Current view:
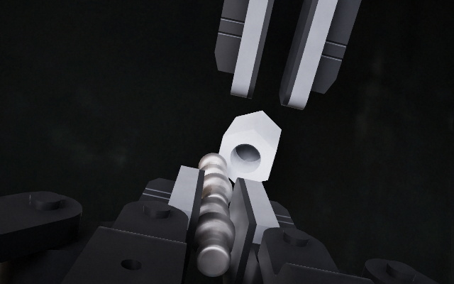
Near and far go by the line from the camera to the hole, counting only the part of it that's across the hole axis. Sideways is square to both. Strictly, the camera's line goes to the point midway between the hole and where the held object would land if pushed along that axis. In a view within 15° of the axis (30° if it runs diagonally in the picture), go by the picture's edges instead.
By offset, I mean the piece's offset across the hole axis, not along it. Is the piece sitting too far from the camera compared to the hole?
Yes

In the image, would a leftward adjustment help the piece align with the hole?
No

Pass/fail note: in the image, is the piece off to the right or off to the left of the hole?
Off to the left

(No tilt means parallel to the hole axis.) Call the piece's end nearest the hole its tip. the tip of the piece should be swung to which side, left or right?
right

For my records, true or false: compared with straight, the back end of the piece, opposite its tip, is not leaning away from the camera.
True
